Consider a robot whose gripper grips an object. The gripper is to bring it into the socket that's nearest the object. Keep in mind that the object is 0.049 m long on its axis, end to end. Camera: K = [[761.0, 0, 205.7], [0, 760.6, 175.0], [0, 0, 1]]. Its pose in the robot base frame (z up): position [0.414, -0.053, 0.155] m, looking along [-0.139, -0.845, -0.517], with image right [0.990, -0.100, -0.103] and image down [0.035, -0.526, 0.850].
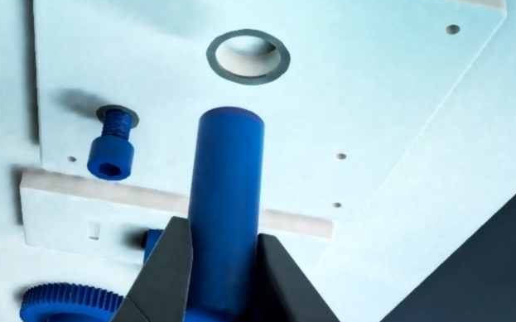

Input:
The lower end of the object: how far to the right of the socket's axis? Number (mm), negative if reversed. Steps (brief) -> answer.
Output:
Leading end at (231, 123), socket at (248, 58)
Gap along the axis ≈ 23.6 mm
Pushed straight in, it lands at (239, 48)
Its miss has a component of 9.1 px to the left
Scale that way ≈ 3.87 px/mm
Offset = 9.1 / 3.87 = 2.4 mm
So: -2.4
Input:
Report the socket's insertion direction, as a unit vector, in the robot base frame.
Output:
[0.00, 0.00, -1.00]
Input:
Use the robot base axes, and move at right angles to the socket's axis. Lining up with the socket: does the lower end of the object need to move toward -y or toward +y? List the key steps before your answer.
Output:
Move to the right ≈ 2.3 mm, along [0.99, -0.12, 0.00]
Move further from the camera ≈ 3.4 mm, along [-0.12, -0.99, 0.00]
y: 2.3 × -0.12 + 3.4 × -0.99 = -3.6 mm
So: -y
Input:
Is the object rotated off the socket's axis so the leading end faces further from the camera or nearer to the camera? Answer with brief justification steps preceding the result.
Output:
If it were straight, the object would be seen about 55° from end-on
It's seen about 57° from end-on
Its back end leans 57 - 55 = 2° further from the camera, so its leading end points nearer to the camera
So: Nearer
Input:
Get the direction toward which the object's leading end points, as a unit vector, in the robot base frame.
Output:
[0.00, 0.04, -1.00]
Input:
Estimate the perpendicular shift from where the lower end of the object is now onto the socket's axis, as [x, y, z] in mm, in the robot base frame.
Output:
[1.9, -3.6, 0.0]
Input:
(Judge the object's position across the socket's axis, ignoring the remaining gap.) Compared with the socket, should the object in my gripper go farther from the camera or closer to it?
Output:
It should go farther from the camera.
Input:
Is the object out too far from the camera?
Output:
No
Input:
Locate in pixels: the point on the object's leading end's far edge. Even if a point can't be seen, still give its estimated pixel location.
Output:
(230, 141)
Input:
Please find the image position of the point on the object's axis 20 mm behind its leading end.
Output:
(224, 197)
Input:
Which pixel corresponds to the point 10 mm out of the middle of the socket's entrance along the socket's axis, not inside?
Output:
(245, 88)
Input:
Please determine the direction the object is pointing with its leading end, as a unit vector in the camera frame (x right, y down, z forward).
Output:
[0.10, -0.87, 0.48]
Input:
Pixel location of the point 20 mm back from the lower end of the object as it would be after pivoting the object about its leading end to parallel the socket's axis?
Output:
(224, 195)
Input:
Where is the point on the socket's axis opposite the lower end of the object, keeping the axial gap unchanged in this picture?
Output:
(240, 132)
